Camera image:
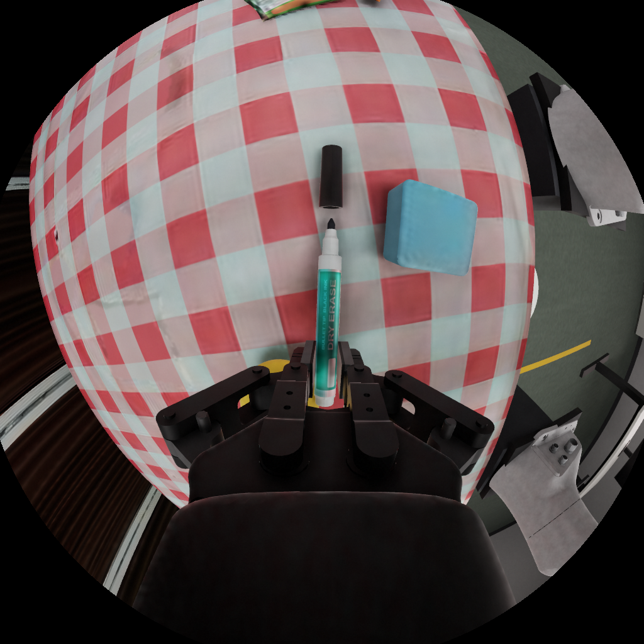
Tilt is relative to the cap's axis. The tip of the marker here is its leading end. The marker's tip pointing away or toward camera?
away

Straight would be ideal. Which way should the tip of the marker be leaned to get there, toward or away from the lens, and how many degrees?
Toward the lens, 14°

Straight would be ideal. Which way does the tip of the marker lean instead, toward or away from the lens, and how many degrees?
Away from the lens, 14°
